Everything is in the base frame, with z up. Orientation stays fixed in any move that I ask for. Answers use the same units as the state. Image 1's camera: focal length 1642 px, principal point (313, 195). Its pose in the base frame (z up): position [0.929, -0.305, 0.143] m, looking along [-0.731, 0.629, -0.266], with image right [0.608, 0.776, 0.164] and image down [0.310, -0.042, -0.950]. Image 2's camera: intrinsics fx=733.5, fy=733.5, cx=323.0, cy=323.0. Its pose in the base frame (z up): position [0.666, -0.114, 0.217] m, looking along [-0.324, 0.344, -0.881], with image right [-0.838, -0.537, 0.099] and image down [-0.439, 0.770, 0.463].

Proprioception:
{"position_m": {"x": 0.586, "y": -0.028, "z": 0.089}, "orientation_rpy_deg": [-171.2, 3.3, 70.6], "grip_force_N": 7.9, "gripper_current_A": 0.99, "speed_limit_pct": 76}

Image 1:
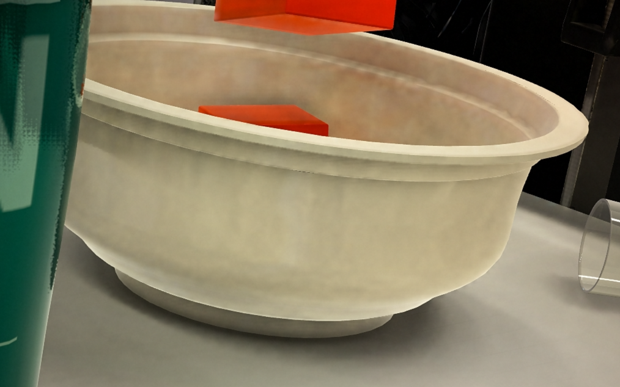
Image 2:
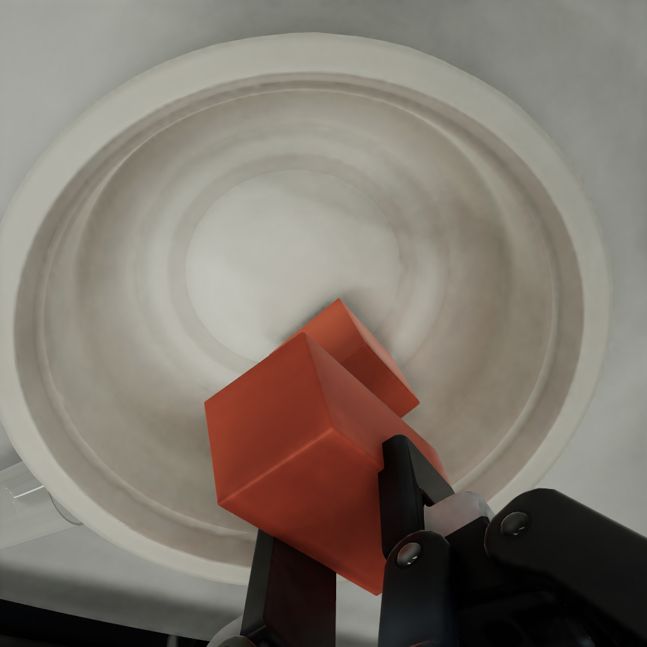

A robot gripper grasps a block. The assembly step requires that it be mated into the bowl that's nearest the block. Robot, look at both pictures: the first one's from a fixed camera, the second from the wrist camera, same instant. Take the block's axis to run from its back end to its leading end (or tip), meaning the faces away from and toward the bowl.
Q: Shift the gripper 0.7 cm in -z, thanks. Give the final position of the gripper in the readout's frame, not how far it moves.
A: {"x": 0.586, "y": -0.028, "z": 0.082}
